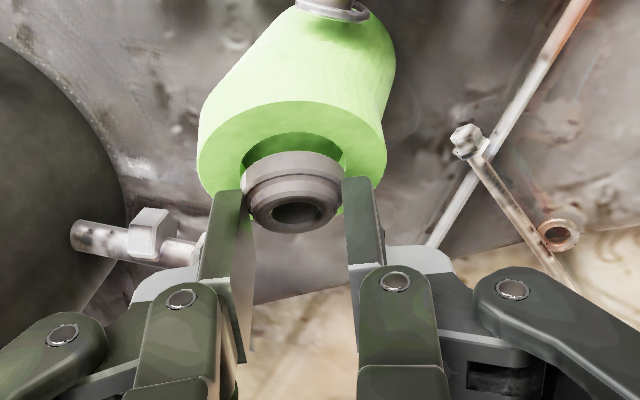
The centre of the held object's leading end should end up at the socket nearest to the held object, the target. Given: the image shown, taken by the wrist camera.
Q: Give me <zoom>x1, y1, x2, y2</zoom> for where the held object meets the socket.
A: <zoom>190, 60, 400, 270</zoom>
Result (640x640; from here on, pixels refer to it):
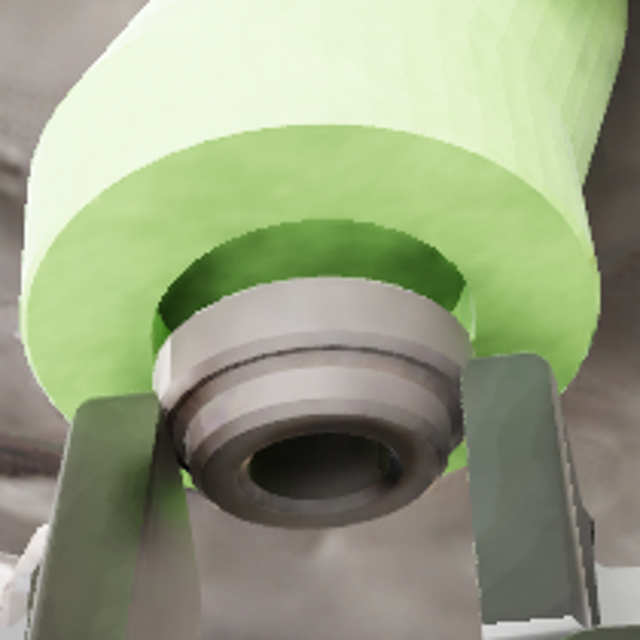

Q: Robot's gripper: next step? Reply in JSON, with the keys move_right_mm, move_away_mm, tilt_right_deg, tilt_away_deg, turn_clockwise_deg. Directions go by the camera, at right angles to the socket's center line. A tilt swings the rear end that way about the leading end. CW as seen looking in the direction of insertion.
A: {"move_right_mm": 0.1, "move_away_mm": -0.5, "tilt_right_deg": 1, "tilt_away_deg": -8, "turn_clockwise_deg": 0}

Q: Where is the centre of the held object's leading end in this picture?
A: (314, 363)

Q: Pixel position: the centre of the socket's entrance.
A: (314, 335)

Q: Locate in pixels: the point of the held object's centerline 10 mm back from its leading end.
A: (320, 475)

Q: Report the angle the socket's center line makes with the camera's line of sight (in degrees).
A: 49.1°

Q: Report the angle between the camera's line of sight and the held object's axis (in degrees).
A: 57.8°

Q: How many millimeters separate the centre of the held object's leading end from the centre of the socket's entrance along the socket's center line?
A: 2.4 mm

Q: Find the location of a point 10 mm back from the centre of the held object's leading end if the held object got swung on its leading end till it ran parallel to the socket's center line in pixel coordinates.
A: (320, 465)

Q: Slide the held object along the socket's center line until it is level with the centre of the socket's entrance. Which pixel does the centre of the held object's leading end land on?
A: (312, 340)

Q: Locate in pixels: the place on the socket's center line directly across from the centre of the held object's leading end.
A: (315, 359)

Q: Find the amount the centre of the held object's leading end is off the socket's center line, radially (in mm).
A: 0.5 mm
